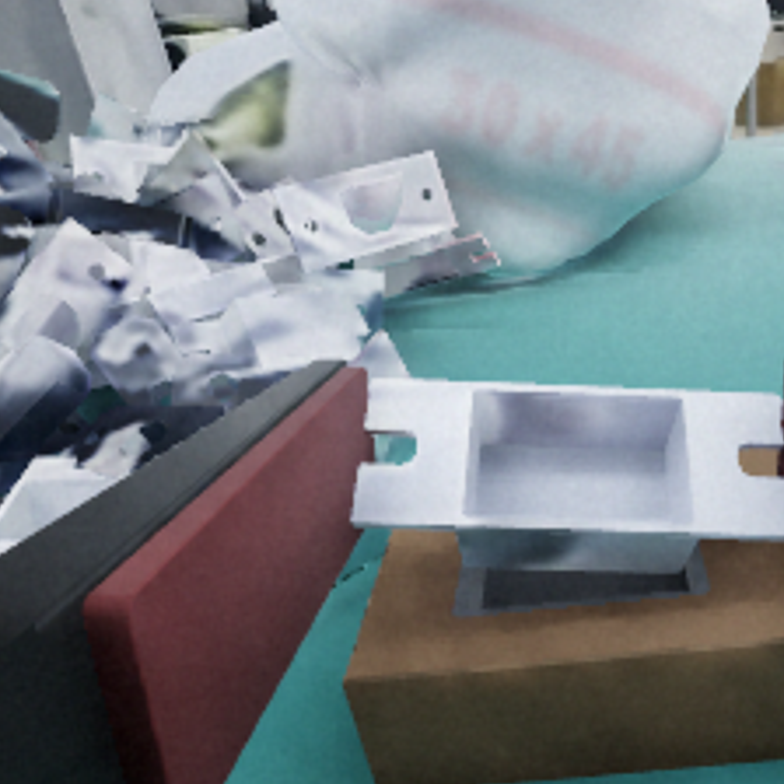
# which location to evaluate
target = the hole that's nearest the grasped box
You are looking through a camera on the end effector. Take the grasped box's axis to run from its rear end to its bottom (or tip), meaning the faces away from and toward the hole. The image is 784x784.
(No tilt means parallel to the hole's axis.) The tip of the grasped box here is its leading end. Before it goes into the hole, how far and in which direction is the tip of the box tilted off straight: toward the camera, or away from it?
28° away from the camera
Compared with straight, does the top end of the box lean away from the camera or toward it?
toward
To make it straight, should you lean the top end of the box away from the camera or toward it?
away
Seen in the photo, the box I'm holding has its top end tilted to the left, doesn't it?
No
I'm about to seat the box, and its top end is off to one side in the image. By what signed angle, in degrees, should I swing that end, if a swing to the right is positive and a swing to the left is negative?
-8°
